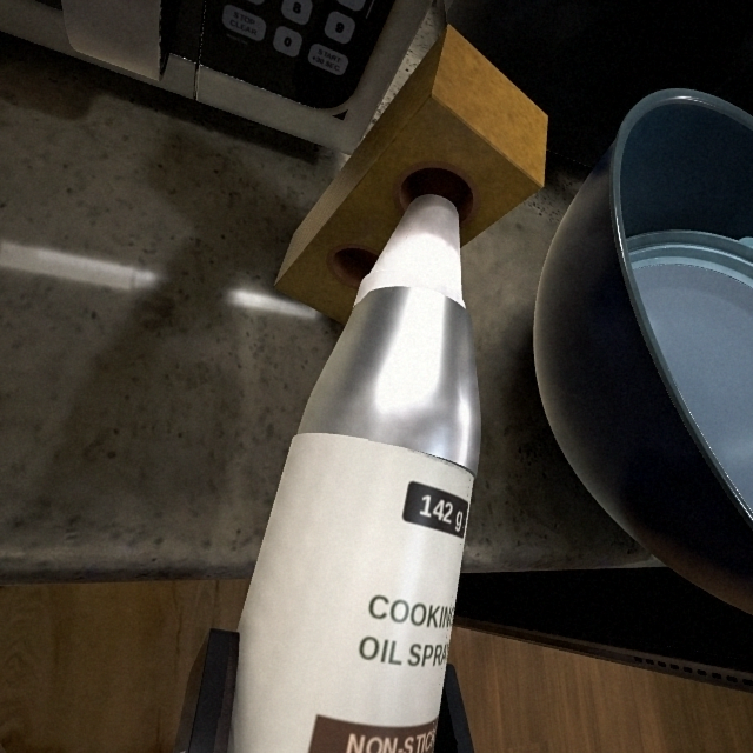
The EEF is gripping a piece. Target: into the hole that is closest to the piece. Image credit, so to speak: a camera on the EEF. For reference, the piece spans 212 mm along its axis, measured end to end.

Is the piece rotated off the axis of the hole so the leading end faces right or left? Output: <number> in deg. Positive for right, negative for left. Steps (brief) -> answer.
Leading end at (434, 208)
50 mm back along its center line: (407, 331)
If it were straight, that would be at (410, 322)
The difference has a component of 1.7 px left
At about 3.17 px/mm, that's 1.7 / 3.17 = 0.5 mm
Its back end leans asin(0.5 / 50) = 1° that way, so its leading end points right
Answer: +1
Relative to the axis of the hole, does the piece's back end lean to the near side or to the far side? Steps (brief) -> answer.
If it were straight, the piece would be seen about 43° from end-on
It's seen about 49° from end-on
Its back end leans 49 - 43 = 6° to the far side, so its leading end points to the near side
Answer: far side
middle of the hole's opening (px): (436, 199)
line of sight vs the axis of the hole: 42 degrees
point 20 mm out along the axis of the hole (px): (427, 240)
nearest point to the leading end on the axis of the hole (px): (433, 212)
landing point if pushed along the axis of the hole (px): (436, 195)
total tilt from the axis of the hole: 7 degrees
